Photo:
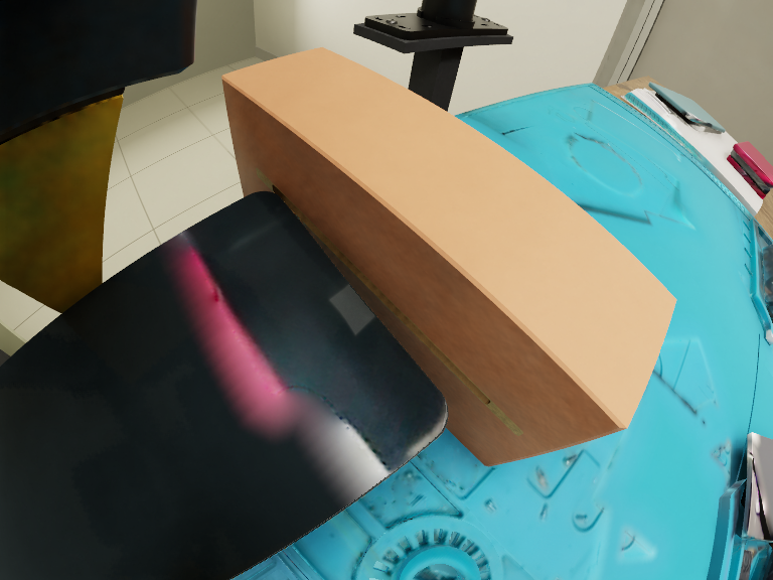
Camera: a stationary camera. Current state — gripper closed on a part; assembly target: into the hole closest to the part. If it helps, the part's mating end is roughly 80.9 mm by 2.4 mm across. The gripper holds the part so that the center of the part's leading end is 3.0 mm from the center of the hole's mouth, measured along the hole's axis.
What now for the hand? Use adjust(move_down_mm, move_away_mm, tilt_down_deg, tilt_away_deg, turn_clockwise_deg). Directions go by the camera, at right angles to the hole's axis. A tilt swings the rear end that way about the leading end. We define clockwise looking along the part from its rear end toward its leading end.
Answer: adjust(1.2, -1.0, 2, -5, -1)
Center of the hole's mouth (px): [362, 277]
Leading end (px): [348, 281]
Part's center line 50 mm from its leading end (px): [169, 396]
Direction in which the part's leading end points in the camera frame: [0.78, -0.51, 0.36]
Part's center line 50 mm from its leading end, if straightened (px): [169, 406]
